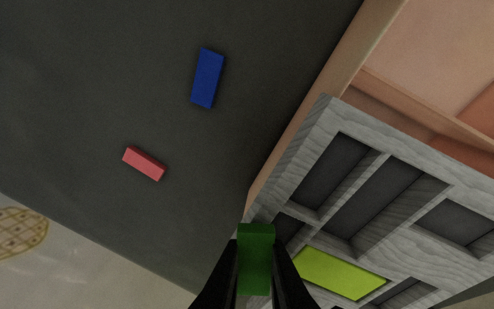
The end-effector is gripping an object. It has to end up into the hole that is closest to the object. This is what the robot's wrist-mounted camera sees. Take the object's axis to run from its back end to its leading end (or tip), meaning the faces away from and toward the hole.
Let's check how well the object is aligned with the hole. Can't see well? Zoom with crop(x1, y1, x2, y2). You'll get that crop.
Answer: crop(190, 149, 350, 309)
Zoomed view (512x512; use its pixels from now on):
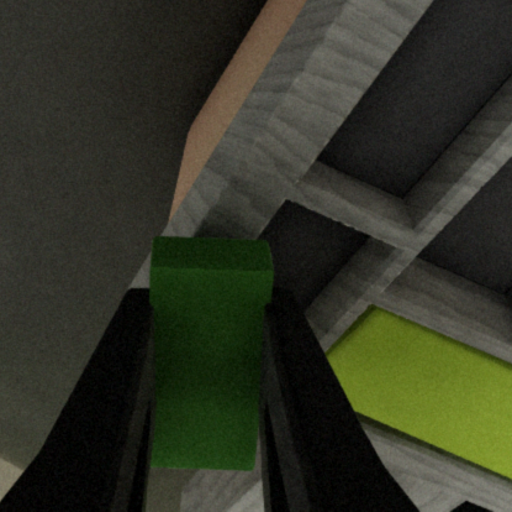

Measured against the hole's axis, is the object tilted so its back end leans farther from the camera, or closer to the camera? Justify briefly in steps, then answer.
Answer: Leading end at (204, 338)
10 mm back along its center line: (206, 391)
If it were straight, that would be at (200, 397)
The difference has a component of 5.3 px closer to the camera
At about 3.89 px/mm, that's 5.3 / 3.89 = 1.4 mm
Its back end leans asin(1.4 / 10) = 8° that way, so its leading end points farther from the camera
Answer: Closer

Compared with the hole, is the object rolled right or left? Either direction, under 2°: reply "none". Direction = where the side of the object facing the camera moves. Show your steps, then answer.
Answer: Across its leading end, its midline runs from (150, 336) to (259, 340)
Matched to the hole, that would run from (155, 319) to (253, 356)
So it's rolled about 23° left
Answer: Left

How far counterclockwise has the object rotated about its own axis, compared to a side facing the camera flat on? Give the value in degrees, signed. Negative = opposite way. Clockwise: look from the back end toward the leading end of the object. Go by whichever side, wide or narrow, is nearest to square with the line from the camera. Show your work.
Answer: Across its leading end, its midline runs from (150, 336) to (259, 340)
Square to the camera, that would run from (150, 339) to (259, 337)
So it's rolled about 4° clockwise
Answer: -4

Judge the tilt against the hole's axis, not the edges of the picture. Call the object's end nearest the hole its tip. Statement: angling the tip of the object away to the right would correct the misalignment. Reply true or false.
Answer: true

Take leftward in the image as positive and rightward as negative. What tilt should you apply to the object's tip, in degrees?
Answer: -6°

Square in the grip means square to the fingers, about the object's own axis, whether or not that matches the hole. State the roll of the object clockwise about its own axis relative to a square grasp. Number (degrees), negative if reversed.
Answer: 2
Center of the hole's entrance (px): (277, 305)
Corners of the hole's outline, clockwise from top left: (286, 200), (400, 251), (269, 390), (173, 351)
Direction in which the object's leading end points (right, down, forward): [0.01, -0.30, 0.95]
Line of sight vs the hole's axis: 52°
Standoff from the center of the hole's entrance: 7.8 mm
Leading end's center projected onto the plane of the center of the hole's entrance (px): (207, 299)
